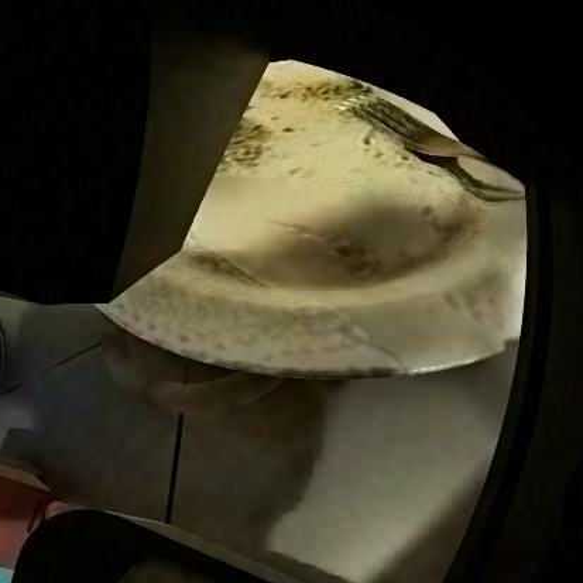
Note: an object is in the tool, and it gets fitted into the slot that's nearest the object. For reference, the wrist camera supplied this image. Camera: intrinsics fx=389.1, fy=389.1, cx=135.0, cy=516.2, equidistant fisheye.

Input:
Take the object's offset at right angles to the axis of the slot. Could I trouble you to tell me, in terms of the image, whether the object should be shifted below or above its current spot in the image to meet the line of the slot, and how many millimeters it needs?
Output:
Below, 6 mm

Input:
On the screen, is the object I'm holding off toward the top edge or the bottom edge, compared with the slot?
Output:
top

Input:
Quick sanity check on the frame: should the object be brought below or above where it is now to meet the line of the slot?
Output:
Below

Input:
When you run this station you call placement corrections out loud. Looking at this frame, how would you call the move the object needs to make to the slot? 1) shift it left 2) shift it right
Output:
1
